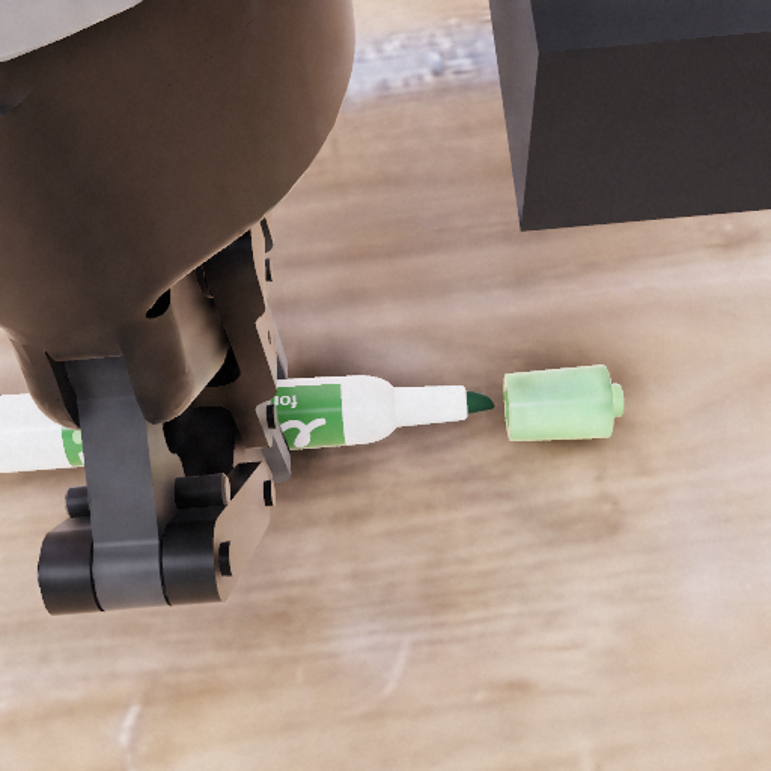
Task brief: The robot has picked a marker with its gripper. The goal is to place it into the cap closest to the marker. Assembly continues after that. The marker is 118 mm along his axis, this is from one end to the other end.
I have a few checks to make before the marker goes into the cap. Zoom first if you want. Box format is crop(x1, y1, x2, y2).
crop(360, 280, 570, 490)
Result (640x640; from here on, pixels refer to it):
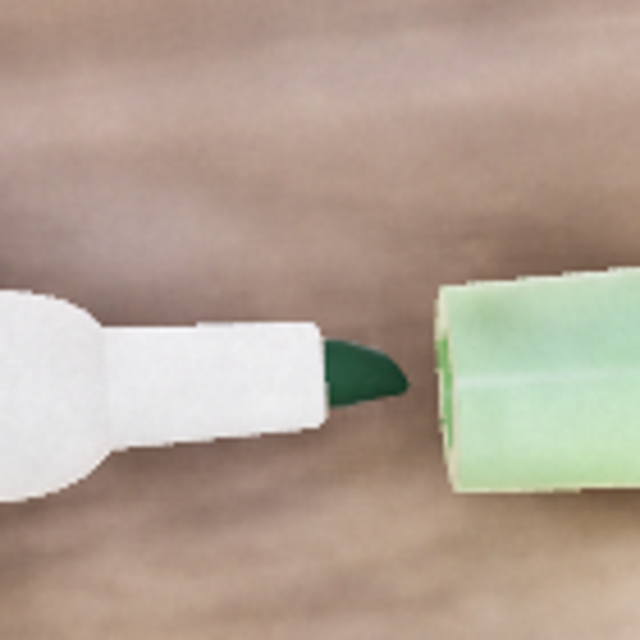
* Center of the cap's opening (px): x=447, y=390
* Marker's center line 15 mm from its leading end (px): x=212, y=389
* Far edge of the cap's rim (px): x=442, y=390
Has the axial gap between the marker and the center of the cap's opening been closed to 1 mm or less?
No
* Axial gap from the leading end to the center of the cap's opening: 2.9 mm
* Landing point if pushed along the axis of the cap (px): x=445, y=373
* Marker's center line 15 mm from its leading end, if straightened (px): x=212, y=389
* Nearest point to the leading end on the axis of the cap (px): x=409, y=392
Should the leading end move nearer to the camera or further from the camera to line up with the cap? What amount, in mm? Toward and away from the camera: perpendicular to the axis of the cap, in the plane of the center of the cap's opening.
Can't tell exactly from this view: probably between 14.0 mm nearer and 3.0 mm further. A closer look or another angle would help.
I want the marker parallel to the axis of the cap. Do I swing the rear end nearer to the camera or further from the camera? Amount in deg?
0.6 deg further
